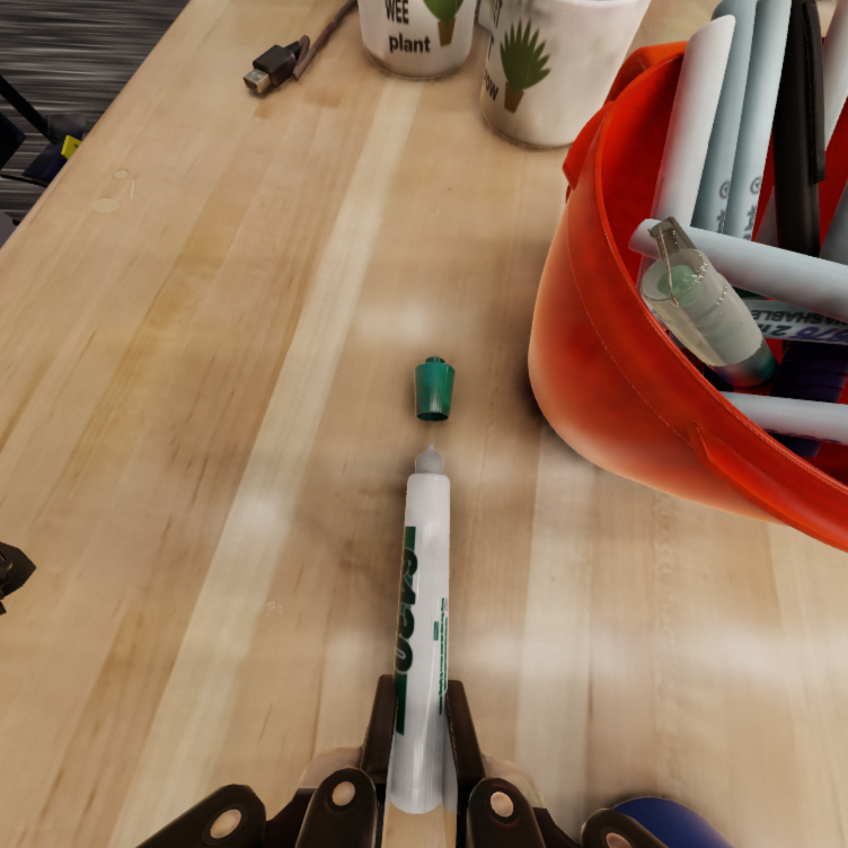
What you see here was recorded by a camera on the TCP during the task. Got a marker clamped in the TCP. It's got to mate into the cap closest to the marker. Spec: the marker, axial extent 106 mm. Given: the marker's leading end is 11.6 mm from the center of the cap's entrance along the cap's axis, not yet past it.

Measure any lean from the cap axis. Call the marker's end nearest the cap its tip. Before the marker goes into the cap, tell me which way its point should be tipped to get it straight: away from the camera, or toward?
Toward
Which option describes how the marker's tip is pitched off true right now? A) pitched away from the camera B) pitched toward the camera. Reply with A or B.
A
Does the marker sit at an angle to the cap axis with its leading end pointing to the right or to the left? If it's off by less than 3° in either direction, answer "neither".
neither
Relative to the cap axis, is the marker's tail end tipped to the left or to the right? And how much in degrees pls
0°
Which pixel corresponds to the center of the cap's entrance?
[432, 416]
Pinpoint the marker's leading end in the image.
[430, 442]
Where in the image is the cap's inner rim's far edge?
[432, 421]
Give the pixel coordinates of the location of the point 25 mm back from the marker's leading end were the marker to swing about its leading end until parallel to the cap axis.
[427, 502]
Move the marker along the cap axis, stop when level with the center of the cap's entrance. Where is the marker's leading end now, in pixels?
[431, 416]
